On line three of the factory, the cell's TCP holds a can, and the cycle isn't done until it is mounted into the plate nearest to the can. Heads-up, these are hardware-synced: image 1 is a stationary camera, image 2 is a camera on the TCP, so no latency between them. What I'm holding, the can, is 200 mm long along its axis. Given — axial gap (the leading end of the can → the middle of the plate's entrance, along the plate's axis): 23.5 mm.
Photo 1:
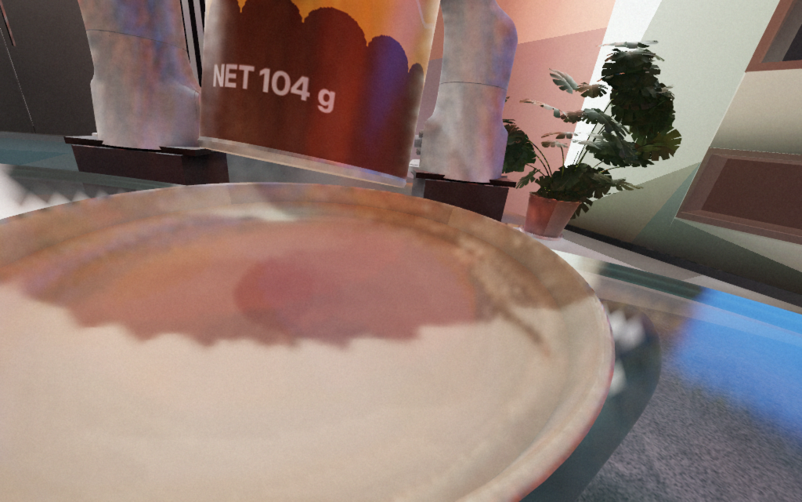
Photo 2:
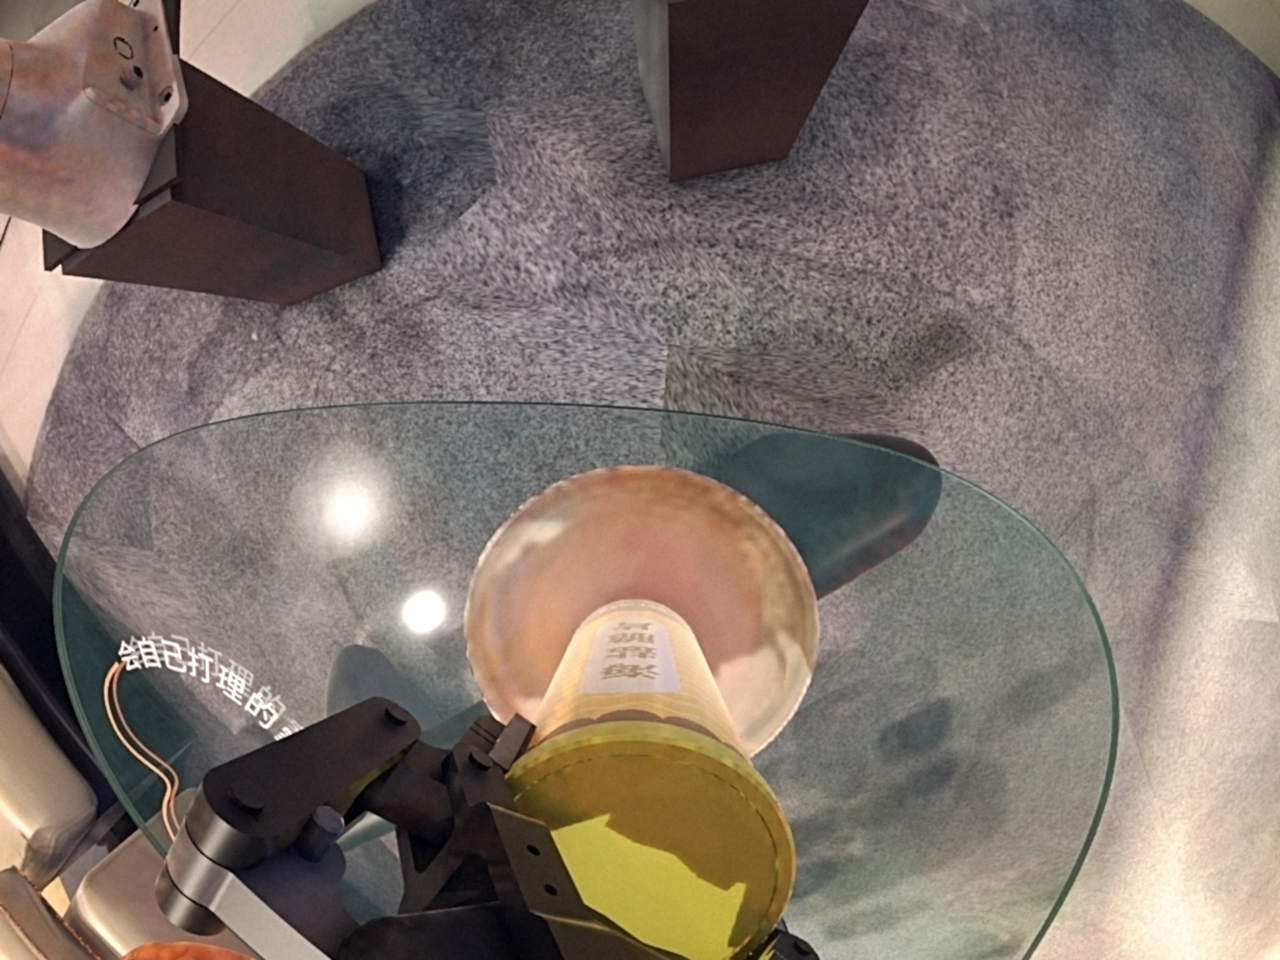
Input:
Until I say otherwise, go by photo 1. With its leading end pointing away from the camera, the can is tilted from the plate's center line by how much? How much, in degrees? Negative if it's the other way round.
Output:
-9.0
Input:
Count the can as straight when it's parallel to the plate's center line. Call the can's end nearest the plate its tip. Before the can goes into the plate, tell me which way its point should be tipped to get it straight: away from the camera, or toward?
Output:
Away
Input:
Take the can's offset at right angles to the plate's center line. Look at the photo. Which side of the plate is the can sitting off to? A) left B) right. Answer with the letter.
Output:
A
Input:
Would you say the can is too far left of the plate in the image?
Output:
Yes
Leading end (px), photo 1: (312, 169)
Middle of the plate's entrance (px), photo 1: (317, 232)
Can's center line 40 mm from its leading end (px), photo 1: (328, 47)
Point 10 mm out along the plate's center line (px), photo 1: (317, 207)
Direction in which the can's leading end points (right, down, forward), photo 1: [-0.19, 0.96, 0.20]
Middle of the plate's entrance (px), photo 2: (639, 645)
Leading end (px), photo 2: (633, 664)
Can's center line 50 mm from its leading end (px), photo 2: (633, 691)
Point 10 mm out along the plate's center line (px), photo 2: (638, 653)
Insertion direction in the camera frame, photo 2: [0.05, -0.15, 0.99]
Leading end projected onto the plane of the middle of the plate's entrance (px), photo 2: (636, 645)
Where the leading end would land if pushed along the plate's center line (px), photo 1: (313, 231)
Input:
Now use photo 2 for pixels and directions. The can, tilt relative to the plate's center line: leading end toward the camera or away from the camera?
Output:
Away
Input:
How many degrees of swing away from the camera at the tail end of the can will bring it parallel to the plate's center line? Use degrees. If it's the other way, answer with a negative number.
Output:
11.5
